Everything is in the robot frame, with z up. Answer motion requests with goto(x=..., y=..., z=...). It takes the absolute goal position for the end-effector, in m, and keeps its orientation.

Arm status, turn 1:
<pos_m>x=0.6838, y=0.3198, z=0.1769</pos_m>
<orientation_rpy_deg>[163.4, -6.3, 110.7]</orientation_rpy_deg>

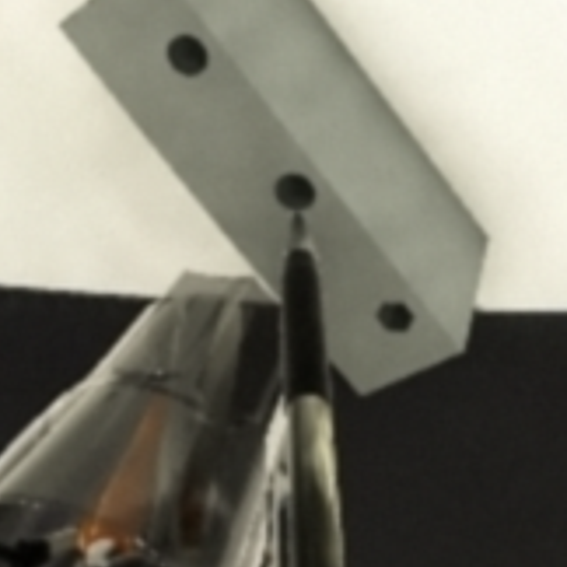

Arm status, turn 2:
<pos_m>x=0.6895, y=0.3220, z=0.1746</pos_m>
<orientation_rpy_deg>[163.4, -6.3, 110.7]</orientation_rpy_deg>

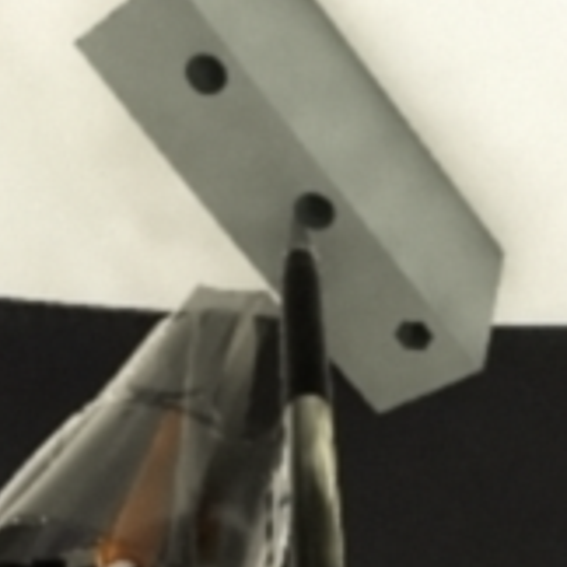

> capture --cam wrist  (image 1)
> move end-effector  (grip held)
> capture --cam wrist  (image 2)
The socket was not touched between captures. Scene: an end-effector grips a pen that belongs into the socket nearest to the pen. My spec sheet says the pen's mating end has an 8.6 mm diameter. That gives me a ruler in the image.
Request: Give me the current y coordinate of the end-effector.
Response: 0.3220

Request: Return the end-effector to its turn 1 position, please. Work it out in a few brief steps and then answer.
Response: Now at x=0.6895, y=0.3220, z=0.1746
Move by x=-0.0057, y=-0.0022, z=0.0023
x: 0.6895 - 0.0057 = 0.6838
y: 0.3220 - 0.0022 = 0.3198
z: 0.1746 + 0.0023 = 0.1769
Answer: goto(x=0.6838, y=0.3198, z=0.1769)

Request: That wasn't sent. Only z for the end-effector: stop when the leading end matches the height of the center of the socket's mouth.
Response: goto(x=0.6895, y=0.3220, z=0.1720)
